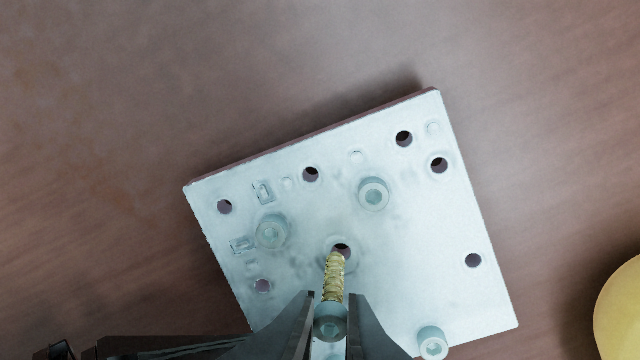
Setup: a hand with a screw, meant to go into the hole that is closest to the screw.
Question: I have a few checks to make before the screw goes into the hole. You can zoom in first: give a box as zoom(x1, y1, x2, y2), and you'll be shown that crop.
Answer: zoom(280, 220, 380, 320)
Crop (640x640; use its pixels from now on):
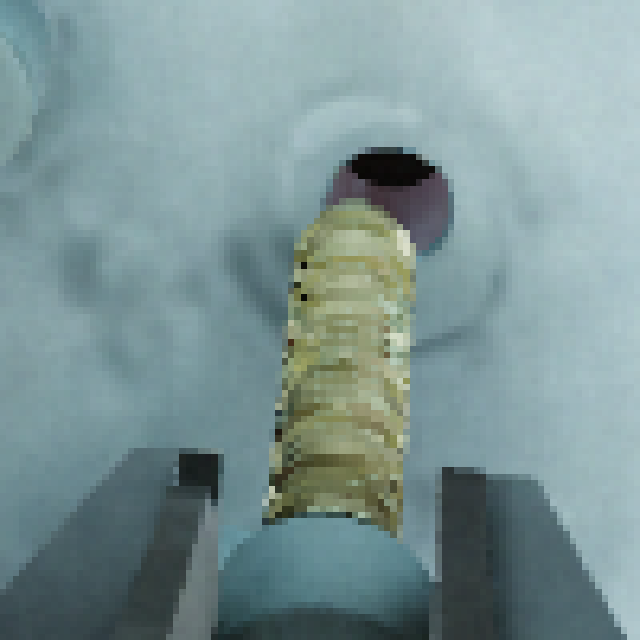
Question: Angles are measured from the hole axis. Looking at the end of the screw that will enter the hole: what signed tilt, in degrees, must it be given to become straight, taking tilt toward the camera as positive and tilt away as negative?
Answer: -8.9°
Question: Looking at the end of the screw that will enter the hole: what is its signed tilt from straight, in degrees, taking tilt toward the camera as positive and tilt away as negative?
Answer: 8.9°
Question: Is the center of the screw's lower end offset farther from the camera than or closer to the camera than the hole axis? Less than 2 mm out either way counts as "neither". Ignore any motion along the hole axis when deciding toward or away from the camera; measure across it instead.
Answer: neither
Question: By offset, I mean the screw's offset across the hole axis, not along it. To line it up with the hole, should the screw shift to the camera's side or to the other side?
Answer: the camera's side
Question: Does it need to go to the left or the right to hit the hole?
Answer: right
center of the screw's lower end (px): (353, 241)
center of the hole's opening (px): (388, 206)
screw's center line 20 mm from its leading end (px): (337, 429)
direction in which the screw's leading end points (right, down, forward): [0.08, -0.42, 0.91]
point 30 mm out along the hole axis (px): (375, 426)
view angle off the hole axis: 24.4°
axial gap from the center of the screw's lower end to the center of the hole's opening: 2 mm
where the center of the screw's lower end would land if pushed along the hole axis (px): (354, 226)
